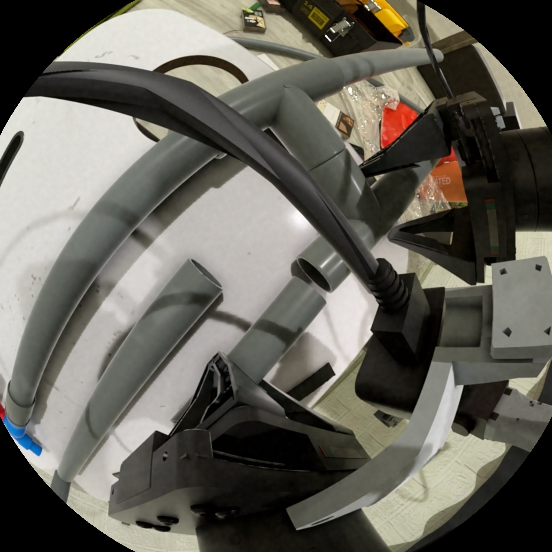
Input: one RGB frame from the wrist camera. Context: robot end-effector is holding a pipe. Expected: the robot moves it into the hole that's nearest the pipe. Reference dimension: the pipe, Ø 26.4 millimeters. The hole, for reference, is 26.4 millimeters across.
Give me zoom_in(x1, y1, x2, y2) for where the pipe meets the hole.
zoom_in(190, 210, 380, 400)
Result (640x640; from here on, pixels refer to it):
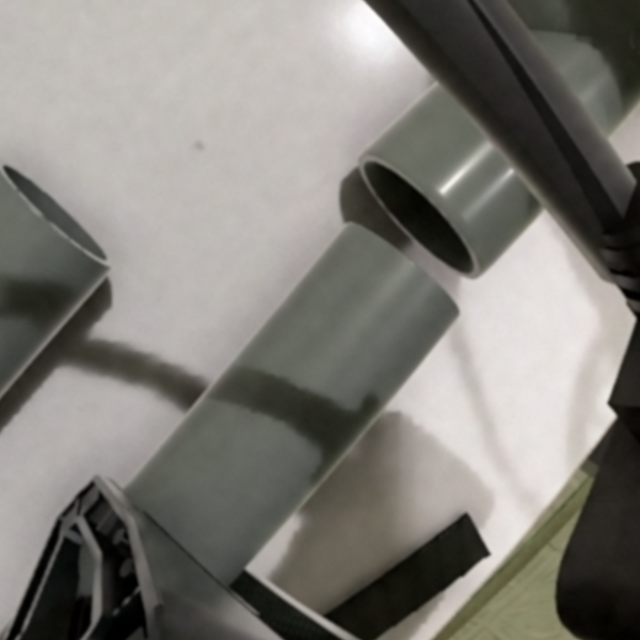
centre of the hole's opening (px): (418,217)
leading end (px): (403,268)
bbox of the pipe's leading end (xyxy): [347, 221, 461, 314]
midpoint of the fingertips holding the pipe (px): (141,533)
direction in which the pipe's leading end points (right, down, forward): [0.64, -0.76, 0.10]
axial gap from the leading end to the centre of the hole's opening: 9.1 mm
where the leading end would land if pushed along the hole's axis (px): (438,234)
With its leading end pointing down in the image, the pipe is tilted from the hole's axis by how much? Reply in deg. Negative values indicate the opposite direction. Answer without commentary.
-7
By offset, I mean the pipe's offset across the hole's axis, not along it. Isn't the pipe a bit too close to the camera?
Yes
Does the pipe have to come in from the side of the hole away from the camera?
No
